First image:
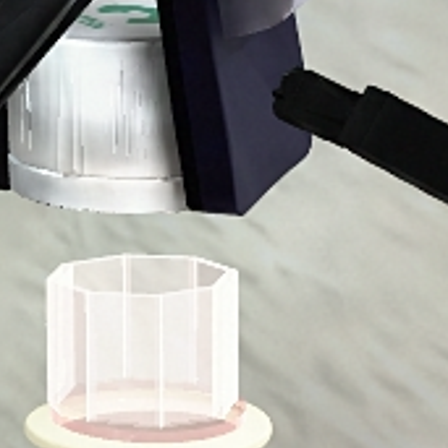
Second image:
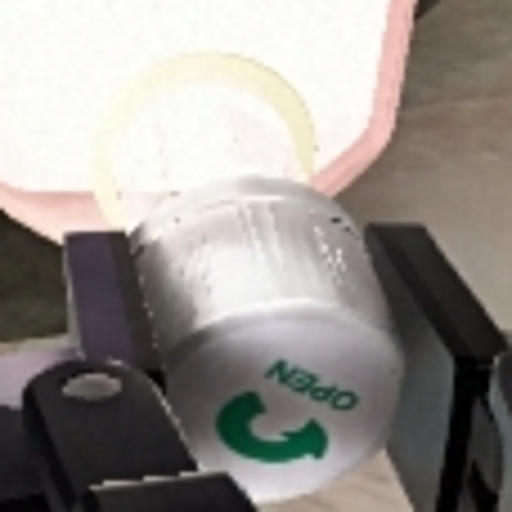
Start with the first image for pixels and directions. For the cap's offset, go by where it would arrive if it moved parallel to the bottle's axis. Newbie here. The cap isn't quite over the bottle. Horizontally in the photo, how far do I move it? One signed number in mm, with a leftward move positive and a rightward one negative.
-1.2 mm
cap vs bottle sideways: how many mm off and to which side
1.2 mm, left
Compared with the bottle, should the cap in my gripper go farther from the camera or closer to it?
It should go farther from the camera.
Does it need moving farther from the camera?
Yes.
